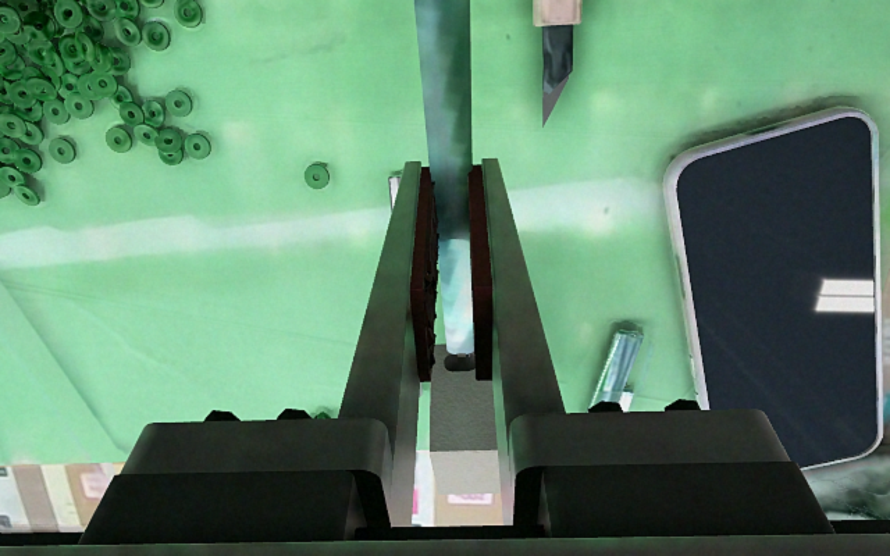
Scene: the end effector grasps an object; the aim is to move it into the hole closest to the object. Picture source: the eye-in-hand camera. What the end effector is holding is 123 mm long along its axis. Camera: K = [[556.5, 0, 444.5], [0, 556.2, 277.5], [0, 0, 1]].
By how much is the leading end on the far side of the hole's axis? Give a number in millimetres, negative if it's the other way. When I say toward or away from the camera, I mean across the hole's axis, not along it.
-2.7
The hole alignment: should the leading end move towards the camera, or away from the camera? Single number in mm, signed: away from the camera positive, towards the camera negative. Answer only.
2.7
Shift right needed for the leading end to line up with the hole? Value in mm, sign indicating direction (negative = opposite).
-0.5
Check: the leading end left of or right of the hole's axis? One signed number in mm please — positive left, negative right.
-0.5
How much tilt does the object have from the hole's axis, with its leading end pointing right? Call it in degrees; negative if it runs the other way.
-0.5
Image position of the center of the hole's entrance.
(460, 362)
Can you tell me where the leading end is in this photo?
(461, 348)
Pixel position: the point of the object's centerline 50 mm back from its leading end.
(455, 247)
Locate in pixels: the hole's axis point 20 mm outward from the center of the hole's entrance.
(458, 331)
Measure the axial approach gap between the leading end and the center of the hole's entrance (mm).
13.8 mm
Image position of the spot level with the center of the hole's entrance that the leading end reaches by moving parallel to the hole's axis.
(462, 369)
